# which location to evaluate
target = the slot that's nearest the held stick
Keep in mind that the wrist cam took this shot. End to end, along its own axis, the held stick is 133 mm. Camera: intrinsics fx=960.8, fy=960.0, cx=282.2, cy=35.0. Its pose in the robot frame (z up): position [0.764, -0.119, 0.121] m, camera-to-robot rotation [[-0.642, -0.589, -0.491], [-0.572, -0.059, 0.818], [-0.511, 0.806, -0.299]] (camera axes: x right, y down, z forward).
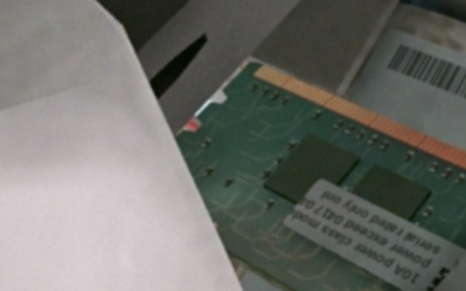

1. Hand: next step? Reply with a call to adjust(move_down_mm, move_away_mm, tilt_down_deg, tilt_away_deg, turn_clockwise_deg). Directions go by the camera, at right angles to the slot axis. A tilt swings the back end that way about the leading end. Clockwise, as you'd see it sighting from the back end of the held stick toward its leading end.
adjust(-0.4, 0.0, -1, 4, 0)
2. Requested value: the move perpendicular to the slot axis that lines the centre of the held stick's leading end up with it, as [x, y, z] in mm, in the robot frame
[0.1, 0.0, -0.4]
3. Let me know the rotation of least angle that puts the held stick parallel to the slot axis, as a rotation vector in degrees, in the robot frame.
[1, -1, -4]
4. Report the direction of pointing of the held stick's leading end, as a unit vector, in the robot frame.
[0.39, 0.92, -0.03]
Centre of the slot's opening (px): [144, 99]
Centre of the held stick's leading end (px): [191, 124]
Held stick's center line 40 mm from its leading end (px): [402, 231]
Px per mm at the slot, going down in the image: 6.2
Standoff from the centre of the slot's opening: 10.3 mm
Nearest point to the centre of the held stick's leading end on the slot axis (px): [192, 122]
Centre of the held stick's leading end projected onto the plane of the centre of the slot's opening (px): [143, 101]
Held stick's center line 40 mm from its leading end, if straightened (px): [411, 230]
